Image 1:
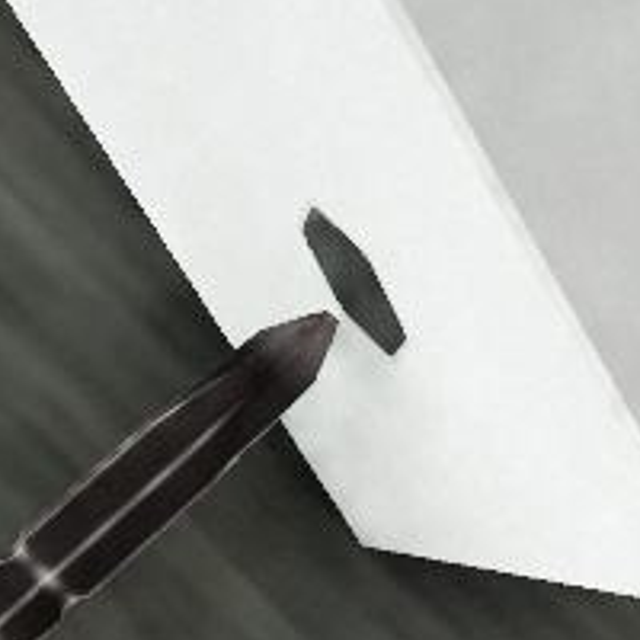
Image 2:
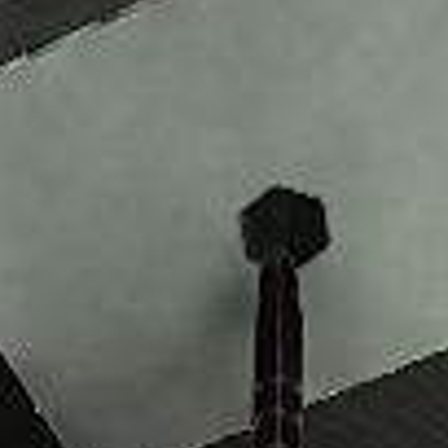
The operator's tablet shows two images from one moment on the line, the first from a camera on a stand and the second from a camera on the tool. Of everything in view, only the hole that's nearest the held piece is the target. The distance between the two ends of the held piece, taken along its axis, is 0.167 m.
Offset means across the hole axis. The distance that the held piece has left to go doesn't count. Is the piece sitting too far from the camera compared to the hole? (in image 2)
Yes
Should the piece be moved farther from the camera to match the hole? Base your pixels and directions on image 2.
No
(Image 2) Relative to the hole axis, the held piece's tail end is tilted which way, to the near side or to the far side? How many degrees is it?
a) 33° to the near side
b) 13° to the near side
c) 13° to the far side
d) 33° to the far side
c
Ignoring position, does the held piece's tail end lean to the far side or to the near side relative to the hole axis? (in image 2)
Far side
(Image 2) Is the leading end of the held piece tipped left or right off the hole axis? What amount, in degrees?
Right, 2°
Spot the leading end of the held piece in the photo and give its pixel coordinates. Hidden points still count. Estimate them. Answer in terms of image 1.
[333, 315]
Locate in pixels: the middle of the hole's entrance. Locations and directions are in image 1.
[353, 283]
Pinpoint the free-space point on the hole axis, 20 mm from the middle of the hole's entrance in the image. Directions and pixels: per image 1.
[95, 437]
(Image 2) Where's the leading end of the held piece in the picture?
[280, 249]
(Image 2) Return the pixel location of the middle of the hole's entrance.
[284, 229]
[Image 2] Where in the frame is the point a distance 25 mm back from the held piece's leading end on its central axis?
[277, 392]
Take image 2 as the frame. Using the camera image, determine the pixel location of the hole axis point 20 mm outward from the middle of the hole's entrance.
[286, 307]
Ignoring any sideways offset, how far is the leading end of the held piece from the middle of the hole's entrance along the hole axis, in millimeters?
2 mm
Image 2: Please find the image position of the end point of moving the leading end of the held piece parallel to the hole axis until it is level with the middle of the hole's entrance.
[280, 241]
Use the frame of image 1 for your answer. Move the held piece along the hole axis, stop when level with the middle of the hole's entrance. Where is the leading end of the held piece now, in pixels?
[358, 300]
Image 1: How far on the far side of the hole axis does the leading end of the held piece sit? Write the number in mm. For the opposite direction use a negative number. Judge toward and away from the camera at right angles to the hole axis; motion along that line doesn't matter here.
1
